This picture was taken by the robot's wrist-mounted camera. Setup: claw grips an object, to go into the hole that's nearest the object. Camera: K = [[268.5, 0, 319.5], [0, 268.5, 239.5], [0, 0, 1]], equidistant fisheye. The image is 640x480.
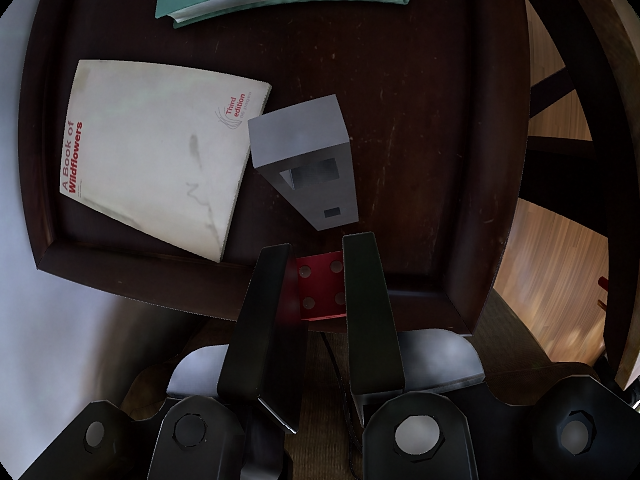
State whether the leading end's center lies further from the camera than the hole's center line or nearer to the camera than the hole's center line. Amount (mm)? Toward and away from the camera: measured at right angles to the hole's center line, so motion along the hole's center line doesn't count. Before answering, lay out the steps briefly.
Leading end at [323, 261], hole at [311, 175]
Gap along the axis ≈ 26.1 mm
Pushed straight in, it lands at [304, 171]
Its miss has a component of 5.6 px nearer to the camera
Scale that way ≈ 1.39 px/mm
Offset = 5.6 / 1.39 = 4.0 mm
Final answer: nearer, 4.0 mm
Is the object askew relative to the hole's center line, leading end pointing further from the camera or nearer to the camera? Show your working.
If it were straight, the object would be seen about 85° from end-on
It's seen about 76° from end-on
Its tail end leans 85 - 76 = 9° nearer to the camera, so its leading end points further from the camera
Final answer: further
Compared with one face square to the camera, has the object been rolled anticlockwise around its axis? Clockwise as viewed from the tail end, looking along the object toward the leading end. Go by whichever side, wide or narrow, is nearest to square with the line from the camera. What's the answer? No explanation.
yes
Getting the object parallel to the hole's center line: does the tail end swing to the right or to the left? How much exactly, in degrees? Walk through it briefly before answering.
Leading end at [323, 261]
10 mm back along its center line: [328, 298]
If it were straight, that would be at [331, 298]
The difference has a component of 2.9 px to the left
At about 3.89 px/mm, that's 2.9 / 3.89 = 0.7 mm
Its tail end leans asin(0.7 / 10) = 4° that way, so its leading end points to the right
Final answer: right, 4°
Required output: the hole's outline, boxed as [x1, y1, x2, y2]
[278, 157, 340, 190]
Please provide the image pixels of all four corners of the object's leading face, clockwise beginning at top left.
[288, 259], [349, 248], [353, 262], [303, 271]
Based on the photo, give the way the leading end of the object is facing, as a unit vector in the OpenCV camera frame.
[-0.12, -0.94, 0.33]
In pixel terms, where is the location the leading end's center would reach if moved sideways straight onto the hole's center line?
[330, 261]
